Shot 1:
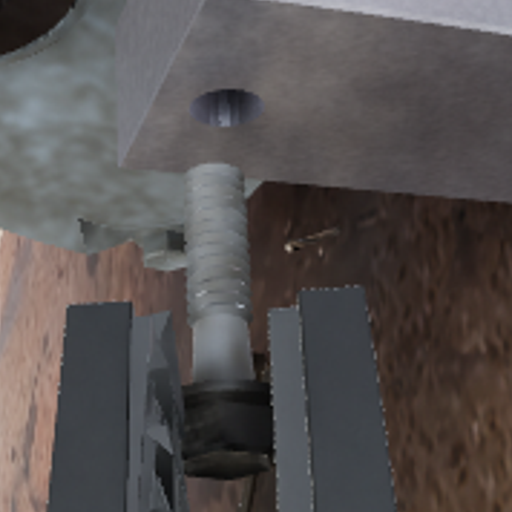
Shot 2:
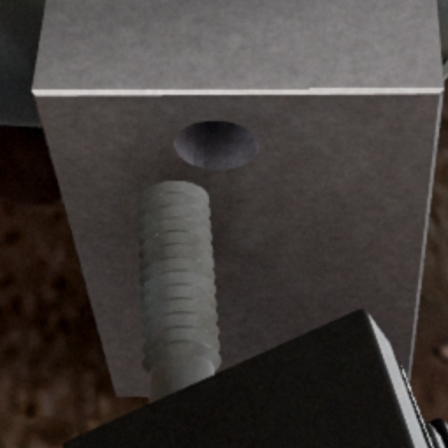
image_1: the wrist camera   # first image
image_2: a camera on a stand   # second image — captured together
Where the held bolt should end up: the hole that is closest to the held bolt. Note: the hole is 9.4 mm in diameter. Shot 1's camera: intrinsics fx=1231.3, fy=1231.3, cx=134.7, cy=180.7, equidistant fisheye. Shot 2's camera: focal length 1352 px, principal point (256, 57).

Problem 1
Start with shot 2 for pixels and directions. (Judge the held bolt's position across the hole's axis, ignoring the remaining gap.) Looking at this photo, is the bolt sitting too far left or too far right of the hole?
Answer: It's sitting too far left.
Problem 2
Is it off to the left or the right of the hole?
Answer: left
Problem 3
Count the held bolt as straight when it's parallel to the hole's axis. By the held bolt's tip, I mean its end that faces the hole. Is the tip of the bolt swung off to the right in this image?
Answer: No.
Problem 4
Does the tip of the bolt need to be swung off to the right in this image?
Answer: Yes.
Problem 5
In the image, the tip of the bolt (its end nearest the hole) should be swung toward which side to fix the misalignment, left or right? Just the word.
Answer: right
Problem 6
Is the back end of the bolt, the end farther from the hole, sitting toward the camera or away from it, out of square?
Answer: Toward the camera
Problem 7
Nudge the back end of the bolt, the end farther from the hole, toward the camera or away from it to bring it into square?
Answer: Away from it
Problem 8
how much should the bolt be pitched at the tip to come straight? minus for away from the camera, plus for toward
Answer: +3°
